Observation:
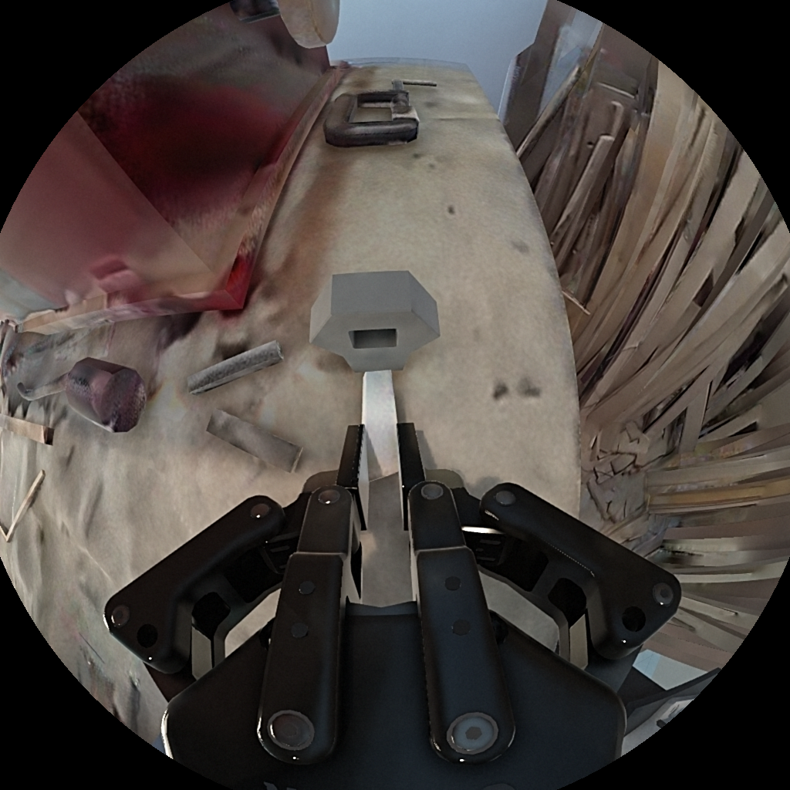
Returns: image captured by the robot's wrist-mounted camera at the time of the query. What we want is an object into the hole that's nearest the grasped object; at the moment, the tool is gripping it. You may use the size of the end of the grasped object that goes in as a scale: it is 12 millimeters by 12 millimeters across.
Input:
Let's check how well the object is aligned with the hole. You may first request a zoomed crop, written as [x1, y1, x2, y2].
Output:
[290, 290, 520, 520]
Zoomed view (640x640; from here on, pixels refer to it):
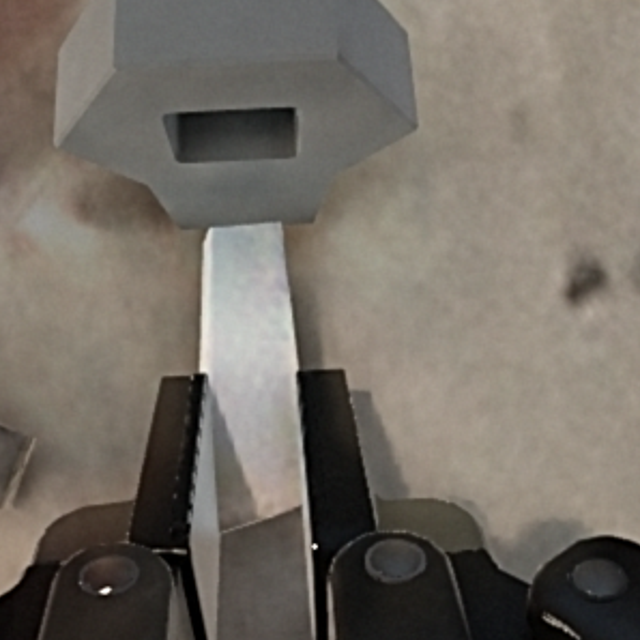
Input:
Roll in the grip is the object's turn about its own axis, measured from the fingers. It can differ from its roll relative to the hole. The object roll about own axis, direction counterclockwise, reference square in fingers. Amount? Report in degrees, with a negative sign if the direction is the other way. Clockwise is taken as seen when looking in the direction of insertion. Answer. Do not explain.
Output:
-11
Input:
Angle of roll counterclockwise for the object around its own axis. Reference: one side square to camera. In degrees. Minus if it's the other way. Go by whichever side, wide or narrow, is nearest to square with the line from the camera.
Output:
-9
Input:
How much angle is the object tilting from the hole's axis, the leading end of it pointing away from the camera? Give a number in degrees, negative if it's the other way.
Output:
-2
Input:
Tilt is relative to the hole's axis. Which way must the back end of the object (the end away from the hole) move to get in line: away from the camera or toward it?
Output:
Toward it
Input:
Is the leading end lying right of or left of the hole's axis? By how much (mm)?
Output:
right, 0.5 mm
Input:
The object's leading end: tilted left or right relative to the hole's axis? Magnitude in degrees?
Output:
0°
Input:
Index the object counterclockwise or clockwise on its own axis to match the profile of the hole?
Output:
counterclockwise
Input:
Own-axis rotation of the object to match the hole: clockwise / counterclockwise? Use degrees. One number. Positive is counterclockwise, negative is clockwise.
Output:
10
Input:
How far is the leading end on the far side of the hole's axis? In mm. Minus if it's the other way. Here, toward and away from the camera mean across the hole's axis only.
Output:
22.5
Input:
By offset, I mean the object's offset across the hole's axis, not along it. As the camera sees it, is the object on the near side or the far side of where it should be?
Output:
the far side
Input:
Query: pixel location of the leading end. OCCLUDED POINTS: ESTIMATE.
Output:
(241, 230)
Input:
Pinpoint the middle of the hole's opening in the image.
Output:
(234, 137)
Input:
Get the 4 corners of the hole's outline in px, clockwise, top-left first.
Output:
(159, 113), (302, 106), (299, 158), (176, 164)
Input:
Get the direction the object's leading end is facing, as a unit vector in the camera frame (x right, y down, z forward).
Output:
[-0.06, -0.98, 0.17]
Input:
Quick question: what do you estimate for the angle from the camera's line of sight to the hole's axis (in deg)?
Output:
67°
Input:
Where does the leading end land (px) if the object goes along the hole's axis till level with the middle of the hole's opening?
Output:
(239, 193)
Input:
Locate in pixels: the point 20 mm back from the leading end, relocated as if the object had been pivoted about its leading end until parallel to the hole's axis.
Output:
(246, 360)
